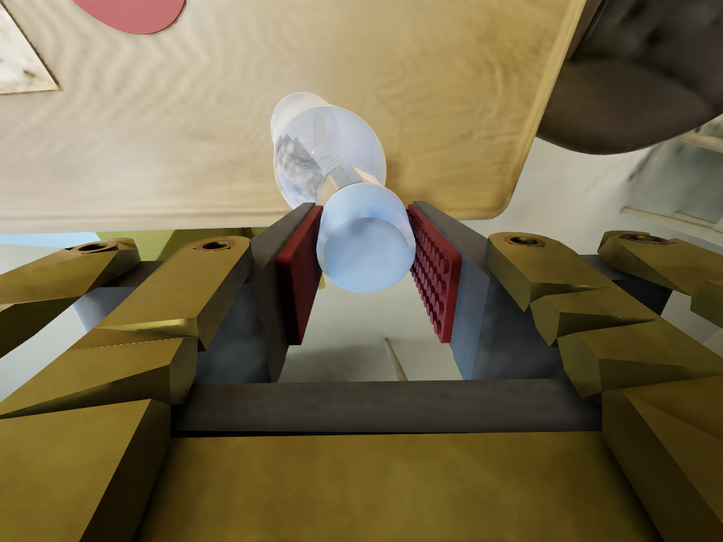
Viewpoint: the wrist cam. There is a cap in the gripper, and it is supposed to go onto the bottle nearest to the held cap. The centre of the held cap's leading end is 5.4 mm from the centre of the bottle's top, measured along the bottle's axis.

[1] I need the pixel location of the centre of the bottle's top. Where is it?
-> x=360, y=214
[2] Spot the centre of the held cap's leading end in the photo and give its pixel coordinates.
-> x=364, y=224
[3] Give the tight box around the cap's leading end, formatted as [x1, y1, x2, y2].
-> [321, 181, 407, 260]
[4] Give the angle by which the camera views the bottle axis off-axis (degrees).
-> 27°
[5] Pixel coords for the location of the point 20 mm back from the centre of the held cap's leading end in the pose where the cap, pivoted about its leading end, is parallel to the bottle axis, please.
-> x=380, y=251
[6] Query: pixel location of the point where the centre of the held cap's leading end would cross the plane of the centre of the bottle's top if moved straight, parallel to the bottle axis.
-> x=360, y=218
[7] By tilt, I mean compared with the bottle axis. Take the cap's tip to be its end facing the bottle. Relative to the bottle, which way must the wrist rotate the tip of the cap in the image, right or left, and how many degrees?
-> Left, 13 degrees
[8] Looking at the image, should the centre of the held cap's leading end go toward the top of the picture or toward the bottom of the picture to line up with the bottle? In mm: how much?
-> up, 1.8 mm
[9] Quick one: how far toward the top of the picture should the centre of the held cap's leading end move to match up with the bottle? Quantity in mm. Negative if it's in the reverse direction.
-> 1.8
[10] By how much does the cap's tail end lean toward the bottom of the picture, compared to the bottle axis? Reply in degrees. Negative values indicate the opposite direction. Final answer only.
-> 1
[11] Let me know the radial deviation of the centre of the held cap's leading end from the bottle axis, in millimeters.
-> 1.8 mm
